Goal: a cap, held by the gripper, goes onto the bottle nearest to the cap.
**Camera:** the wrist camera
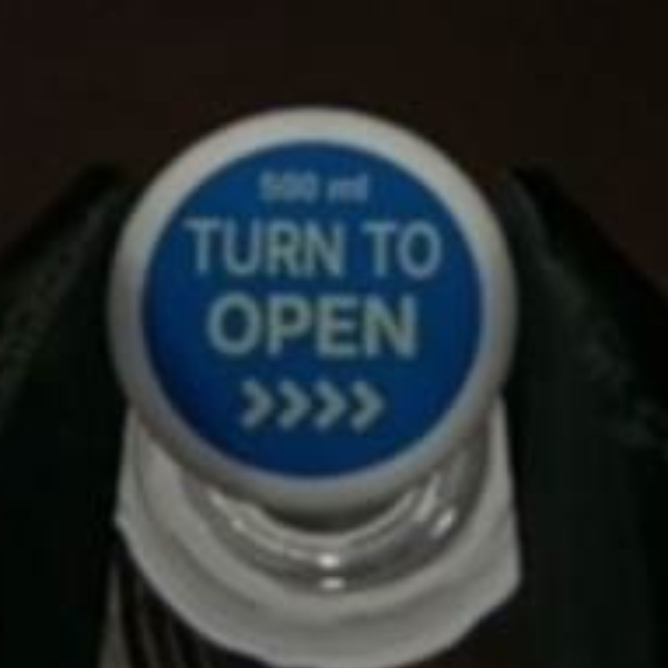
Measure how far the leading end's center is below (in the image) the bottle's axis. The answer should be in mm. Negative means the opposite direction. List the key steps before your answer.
Leading end at (315, 323), bottle at (319, 435)
Gap along the axis ≈ 30.3 mm
Pushed straight on, it lands at (324, 350)
Its miss has a component of 84.6 px up in the image
Scale that way ≈ 10.21 px/mm
Offset = 84.6 / 10.21 = 8.3 mm
=> -8.3
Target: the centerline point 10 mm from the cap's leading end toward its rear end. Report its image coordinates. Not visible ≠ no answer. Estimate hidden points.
(313, 313)
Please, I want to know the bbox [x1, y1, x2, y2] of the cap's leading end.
[124, 135, 508, 513]
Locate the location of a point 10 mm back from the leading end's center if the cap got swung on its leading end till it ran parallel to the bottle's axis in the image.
(312, 311)
